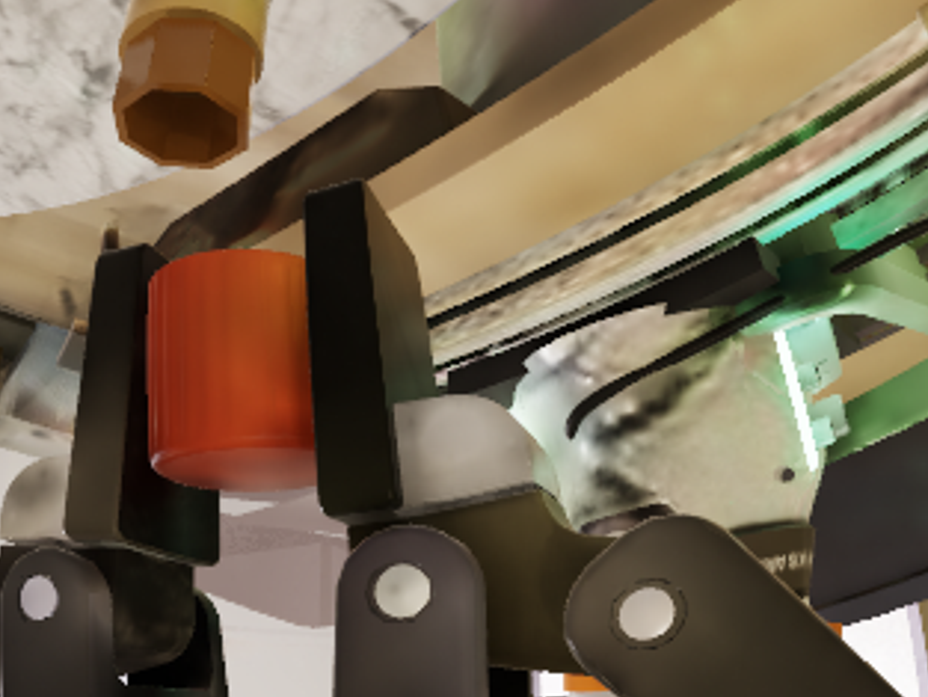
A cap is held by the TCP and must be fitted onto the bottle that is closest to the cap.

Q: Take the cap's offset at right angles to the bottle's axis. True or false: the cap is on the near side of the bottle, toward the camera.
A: False
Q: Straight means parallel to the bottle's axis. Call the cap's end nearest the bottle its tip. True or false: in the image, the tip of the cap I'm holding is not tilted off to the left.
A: False
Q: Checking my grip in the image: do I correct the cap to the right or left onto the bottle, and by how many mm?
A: Left, 10.5 mm
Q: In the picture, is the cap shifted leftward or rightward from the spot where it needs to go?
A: It's shifted rightward.
